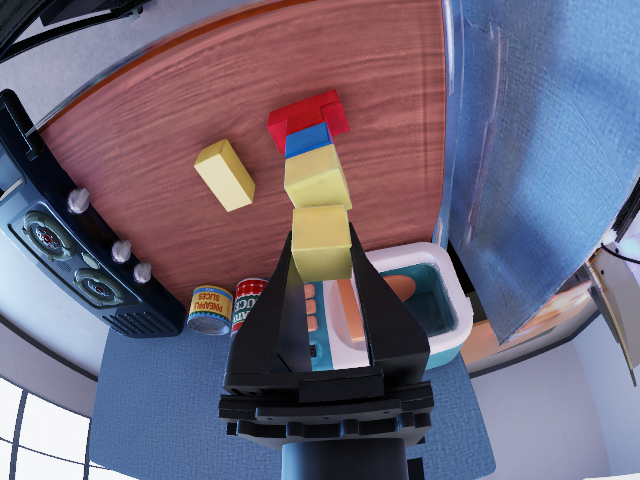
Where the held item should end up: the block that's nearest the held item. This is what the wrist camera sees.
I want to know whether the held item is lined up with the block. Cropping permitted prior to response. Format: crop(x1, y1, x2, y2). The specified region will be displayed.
crop(230, 140, 380, 290)
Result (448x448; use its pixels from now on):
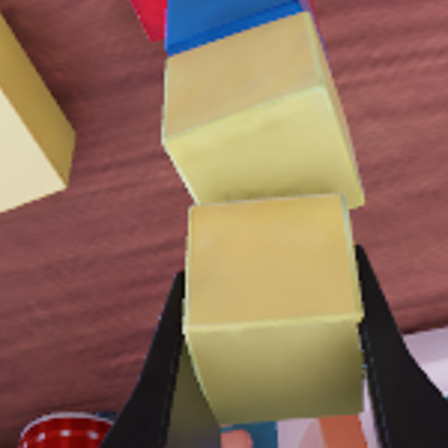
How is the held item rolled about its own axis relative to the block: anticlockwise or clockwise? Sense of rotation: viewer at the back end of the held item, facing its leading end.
clockwise
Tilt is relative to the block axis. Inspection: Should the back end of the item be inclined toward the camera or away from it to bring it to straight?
The back end should be inclined 2° toward the camera.
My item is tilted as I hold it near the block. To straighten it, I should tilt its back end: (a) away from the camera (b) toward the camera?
b
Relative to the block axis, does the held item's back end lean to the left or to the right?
left
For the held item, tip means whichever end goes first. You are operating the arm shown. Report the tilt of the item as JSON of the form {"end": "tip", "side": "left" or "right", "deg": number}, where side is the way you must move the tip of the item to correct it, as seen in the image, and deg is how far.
{"end": "tip", "side": "left", "deg": 2}
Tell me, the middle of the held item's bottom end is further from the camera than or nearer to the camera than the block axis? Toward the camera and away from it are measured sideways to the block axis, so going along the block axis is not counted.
further
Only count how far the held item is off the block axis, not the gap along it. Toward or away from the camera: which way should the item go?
Toward the camera
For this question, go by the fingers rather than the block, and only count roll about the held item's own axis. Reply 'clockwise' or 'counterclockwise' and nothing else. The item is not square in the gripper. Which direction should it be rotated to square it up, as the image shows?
counterclockwise
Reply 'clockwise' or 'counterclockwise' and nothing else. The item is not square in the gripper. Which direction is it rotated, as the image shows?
clockwise
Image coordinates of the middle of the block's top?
x=268, y=173
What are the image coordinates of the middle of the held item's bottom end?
x=274, y=252
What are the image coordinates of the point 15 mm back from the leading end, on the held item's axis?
x=277, y=312
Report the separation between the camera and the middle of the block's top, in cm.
15.8 cm
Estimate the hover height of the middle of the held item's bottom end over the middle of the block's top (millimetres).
3.5
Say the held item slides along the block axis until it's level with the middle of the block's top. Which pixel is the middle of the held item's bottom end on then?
x=272, y=239
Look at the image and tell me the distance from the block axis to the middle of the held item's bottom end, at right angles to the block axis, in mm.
16.7
